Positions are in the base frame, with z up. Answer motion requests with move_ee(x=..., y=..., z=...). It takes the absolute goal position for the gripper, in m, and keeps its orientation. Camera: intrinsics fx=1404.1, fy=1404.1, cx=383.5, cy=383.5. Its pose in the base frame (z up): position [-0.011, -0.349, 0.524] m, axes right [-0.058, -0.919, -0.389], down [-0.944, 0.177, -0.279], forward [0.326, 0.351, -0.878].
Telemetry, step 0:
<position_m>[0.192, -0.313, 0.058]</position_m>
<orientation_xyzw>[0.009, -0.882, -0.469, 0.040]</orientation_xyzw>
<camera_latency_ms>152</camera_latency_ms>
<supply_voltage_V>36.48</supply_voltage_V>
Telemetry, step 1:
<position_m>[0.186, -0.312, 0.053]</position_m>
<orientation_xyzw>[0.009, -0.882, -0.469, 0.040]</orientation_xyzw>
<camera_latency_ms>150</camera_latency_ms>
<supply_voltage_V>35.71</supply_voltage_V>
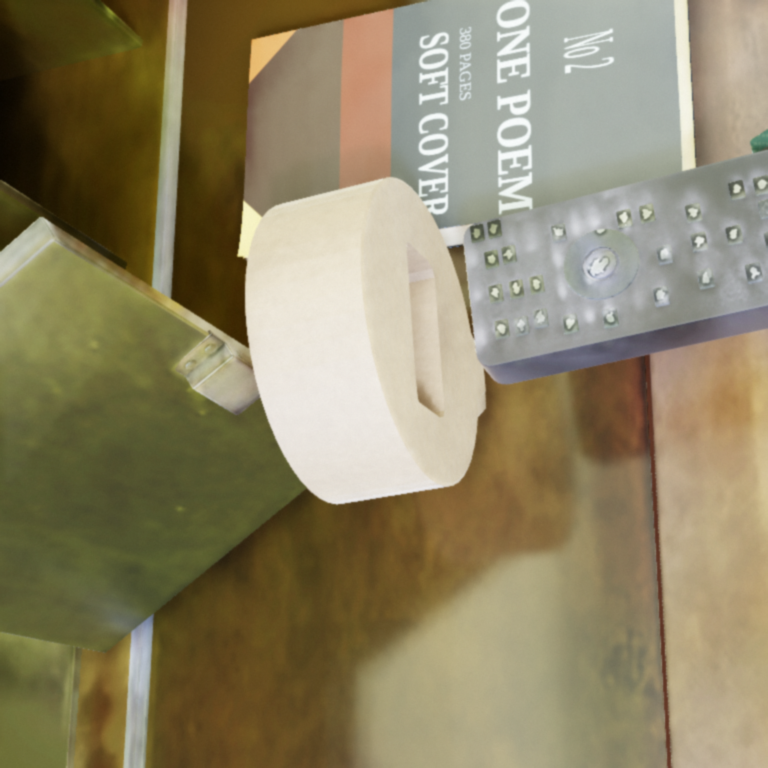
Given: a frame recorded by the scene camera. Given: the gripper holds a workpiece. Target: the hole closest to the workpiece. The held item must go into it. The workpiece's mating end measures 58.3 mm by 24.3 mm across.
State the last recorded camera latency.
150 ms
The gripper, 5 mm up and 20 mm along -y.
move_ee(x=0.186, y=-0.332, z=0.058)
